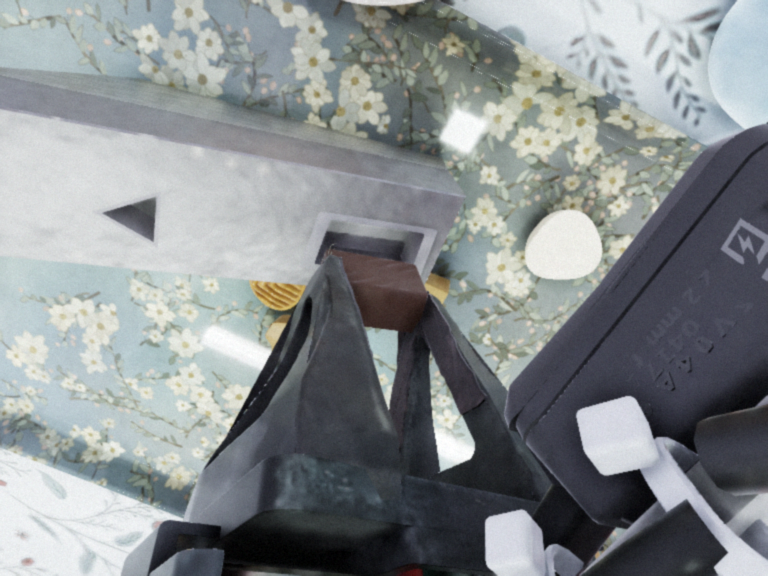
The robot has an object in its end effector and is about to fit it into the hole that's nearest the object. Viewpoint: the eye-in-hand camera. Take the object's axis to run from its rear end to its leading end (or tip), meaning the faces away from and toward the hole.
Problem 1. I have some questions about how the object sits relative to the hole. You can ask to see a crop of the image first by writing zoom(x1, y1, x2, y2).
zoom(220, 130, 490, 400)
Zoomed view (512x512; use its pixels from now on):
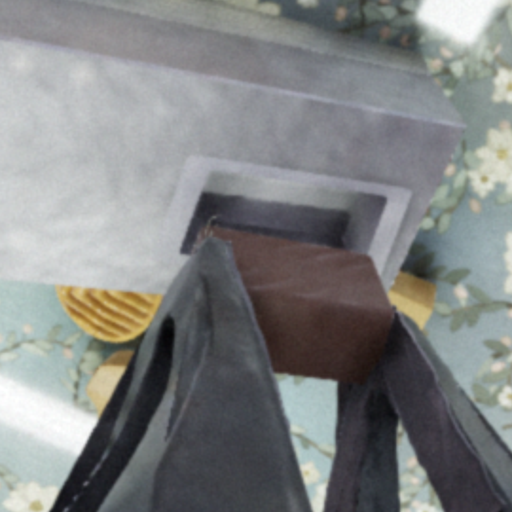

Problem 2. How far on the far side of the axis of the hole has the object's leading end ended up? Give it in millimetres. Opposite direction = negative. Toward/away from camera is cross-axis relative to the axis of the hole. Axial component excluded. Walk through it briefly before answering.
Leading end at (276, 269), hole at (287, 225)
Gap along the axis ≈ 10.9 mm
Pushed straight in, it lands at (264, 234)
Its miss has a component of 0.7 px farther from the camera
Scale that way ≈ 4.1 px/mm
Offset = 0.7 / 4.1 = 0.2 mm
Answer: 0.2

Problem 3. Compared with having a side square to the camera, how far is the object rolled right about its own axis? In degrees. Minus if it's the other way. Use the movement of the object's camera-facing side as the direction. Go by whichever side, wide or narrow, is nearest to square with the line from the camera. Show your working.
Across its leading end, its midline runs from (186, 254) to (360, 283)
Square to the camera, that would run from (187, 292) to (364, 246)
So it's rolled about 29° right
Answer: 29

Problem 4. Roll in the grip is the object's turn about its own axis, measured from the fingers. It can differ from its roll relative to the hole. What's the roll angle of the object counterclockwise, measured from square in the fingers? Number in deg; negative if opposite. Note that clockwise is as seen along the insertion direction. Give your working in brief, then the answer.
Across its leading end, its midline runs from (186, 254) to (360, 283)
Square in the fingers, that would run from (194, 235) to (351, 300)
So it's rolled about 14° counterclockwise
Answer: 14

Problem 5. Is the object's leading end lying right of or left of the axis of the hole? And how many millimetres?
left, 4.8 mm

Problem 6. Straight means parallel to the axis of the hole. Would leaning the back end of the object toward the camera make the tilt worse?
Yes

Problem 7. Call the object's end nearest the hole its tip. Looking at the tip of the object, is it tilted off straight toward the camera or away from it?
Away

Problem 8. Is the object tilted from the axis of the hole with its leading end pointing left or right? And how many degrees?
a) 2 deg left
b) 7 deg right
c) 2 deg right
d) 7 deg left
c
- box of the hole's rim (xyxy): [179, 168, 393, 274]
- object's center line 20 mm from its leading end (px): (293, 334)
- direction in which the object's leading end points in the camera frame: [-0.17, -0.57, 0.80]
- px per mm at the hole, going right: 5.2
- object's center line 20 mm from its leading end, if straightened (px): (301, 342)
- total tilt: 7 deg
